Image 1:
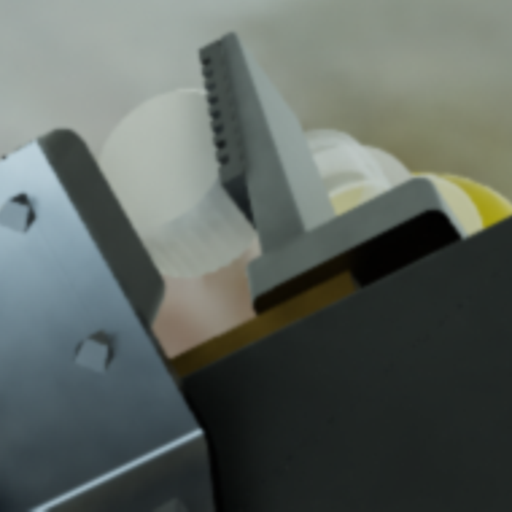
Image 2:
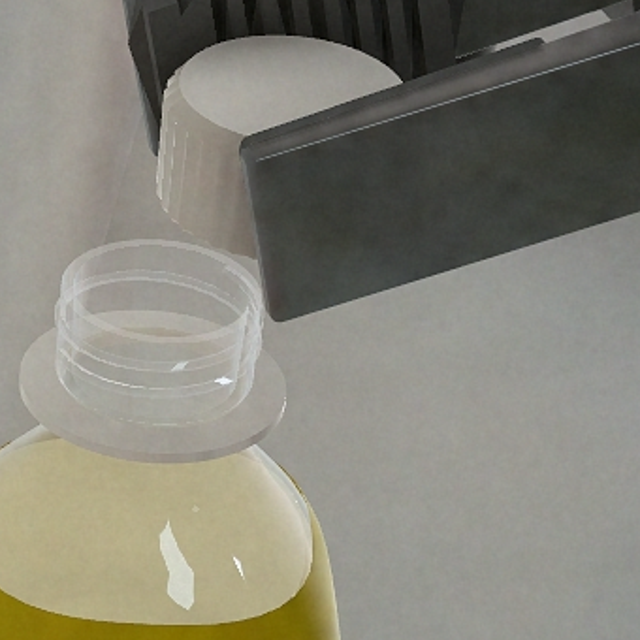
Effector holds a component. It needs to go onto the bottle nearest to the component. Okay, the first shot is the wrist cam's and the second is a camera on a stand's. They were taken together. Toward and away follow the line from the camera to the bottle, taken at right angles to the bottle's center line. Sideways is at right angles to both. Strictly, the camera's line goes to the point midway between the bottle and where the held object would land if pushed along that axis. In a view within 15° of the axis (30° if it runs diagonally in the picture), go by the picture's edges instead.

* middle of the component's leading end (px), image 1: [202, 201]
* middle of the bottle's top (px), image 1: [310, 186]
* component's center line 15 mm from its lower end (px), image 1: [161, 157]
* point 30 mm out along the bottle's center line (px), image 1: [239, 100]
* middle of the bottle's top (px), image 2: [161, 290]
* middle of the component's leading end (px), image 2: [281, 200]
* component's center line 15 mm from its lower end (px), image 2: [293, 90]
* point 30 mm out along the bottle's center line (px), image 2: [181, 78]
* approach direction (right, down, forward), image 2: [-0.07, 0.85, 0.52]
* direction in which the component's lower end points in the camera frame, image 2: [-0.06, 0.85, 0.52]
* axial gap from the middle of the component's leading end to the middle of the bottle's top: 20.3 mm
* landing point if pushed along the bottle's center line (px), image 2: [266, 344]
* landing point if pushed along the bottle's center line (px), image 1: [253, 254]
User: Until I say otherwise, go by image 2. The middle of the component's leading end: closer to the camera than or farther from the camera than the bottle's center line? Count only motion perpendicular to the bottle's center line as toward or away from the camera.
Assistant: closer
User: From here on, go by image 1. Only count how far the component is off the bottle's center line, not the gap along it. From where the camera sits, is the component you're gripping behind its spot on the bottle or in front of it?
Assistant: In front
